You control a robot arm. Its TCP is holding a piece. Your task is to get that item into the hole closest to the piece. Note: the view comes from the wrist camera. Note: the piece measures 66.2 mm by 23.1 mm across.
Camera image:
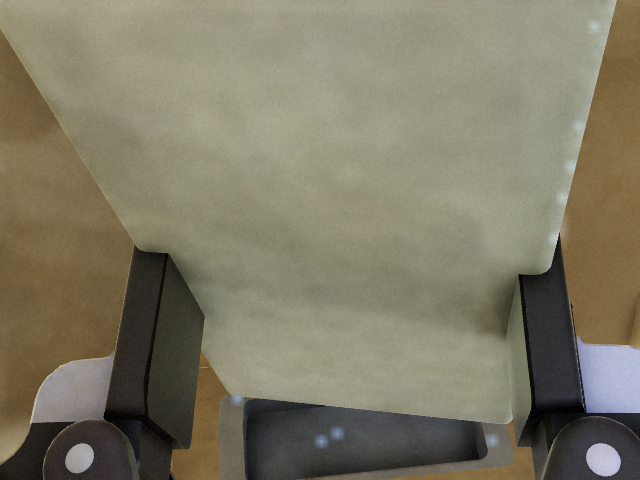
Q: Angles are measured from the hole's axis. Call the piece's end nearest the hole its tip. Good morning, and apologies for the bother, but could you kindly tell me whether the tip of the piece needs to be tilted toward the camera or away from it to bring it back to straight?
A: Toward
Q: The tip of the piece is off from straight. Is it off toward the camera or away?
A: away
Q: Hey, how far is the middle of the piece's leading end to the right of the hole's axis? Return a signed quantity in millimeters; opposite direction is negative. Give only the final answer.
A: 0
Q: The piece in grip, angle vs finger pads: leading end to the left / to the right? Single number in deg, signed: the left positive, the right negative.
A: 0
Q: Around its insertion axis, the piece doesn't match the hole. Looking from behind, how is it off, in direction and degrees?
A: Clockwise by 15°
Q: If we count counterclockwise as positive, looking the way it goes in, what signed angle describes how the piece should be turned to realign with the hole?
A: 15°
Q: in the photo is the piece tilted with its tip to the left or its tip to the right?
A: right
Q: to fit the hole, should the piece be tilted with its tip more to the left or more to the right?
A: left
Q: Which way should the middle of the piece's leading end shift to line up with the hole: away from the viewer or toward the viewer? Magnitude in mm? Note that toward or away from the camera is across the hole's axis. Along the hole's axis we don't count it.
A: 0 mm
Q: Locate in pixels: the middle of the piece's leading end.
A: (370, 366)
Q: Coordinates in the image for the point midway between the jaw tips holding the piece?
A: (345, 203)
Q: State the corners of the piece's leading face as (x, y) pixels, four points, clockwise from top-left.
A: (247, 313), (513, 335), (512, 427), (227, 397)
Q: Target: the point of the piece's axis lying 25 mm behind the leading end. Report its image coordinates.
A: (360, 316)
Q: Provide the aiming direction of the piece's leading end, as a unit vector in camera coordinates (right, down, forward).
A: [0.13, 0.55, 0.82]
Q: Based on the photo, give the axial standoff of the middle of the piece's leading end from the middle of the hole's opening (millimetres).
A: 40
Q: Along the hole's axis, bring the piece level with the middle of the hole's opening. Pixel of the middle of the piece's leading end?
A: (361, 427)
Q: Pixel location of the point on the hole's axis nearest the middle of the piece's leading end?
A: (371, 367)
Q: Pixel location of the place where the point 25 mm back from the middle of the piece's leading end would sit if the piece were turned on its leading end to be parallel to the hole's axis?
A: (377, 314)
